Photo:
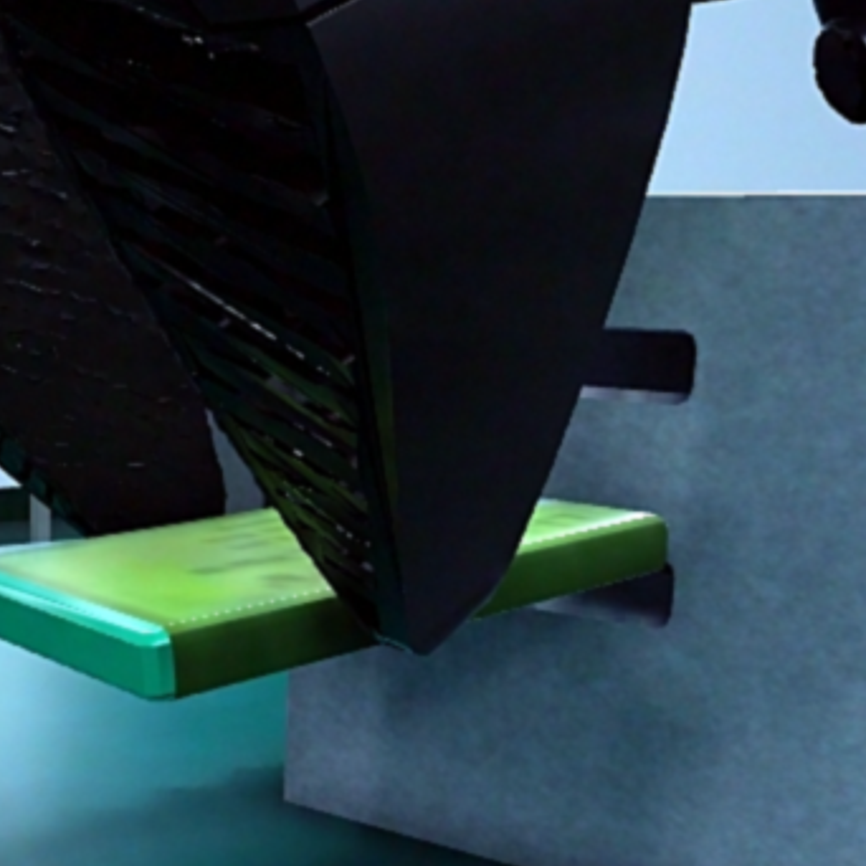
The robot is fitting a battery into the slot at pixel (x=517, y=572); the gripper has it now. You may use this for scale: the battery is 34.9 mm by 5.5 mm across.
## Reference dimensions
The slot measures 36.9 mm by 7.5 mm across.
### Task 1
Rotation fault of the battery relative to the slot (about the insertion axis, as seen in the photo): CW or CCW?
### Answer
CCW
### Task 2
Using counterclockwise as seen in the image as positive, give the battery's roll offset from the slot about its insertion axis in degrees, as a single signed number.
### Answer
2
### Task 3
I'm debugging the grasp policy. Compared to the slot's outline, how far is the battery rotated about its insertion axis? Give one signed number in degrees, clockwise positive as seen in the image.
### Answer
-2°
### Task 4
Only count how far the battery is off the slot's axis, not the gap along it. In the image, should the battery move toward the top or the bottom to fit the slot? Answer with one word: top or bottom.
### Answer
bottom
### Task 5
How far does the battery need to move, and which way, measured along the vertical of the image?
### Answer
4.8 mm toward the bottom
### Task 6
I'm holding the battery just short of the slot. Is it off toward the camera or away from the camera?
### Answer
It's off toward the camera.
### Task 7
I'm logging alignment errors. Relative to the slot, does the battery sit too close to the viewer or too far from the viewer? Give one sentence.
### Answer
It sits too close to the viewer.
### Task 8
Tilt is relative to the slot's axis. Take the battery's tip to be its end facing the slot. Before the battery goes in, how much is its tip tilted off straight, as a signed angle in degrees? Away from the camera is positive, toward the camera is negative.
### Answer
-17°
